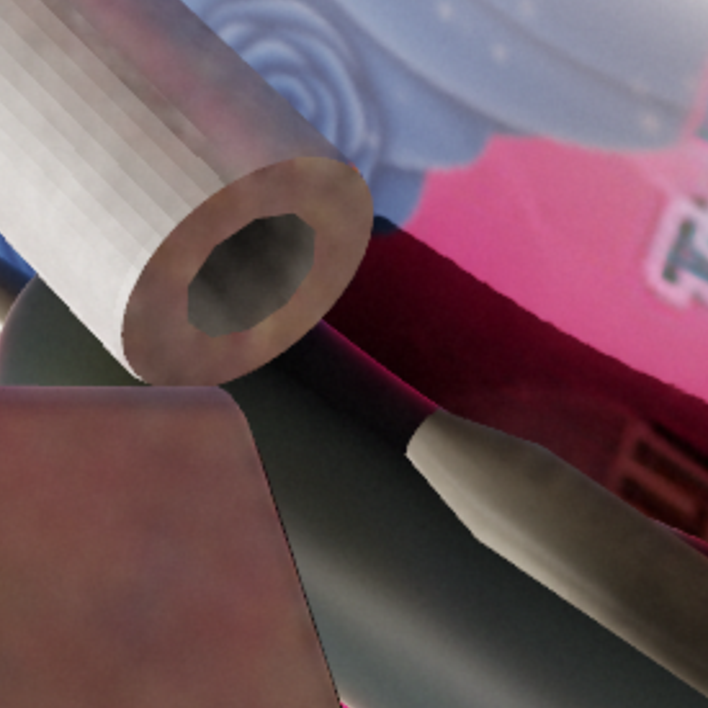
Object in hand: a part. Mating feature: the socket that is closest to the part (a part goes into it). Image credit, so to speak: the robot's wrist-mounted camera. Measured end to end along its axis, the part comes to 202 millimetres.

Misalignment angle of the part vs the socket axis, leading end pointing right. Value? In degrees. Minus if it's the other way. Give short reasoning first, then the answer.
Leading end at (424, 433)
10 mm back along its center line: (569, 532)
If it were straight, that would be at (539, 548)
The difference has a component of 32.9 px right
At about 18.84 px/mm, that's 32.9 / 18.84 = 1.7 mm
Its rear end leans asin(1.7 / 10) = 10° that way, so its leading end points left
Answer: -10

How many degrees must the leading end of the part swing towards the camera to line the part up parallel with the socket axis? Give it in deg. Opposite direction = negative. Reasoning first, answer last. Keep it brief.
If it were straight, the part would be seen about 61° from end-on
It's seen about 73° from end-on
Its rear end leans 73 - 61 = 12° away from the camera, so its leading end points towards the camera
Answer: -12

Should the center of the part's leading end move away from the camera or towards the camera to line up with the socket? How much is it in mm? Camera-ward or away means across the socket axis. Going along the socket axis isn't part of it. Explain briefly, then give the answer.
Leading end at (424, 433), socket at (252, 275)
Gap along the axis ≈ 13.0 mm
Pushed straight in, it lands at (285, 293)
Its miss has a component of 35.1 px away from the camera
Scale that way ≈ 9.91 px/mm
Offset = 35.1 / 9.91 = 3.5 mm
Answer: 3.5 mm towards
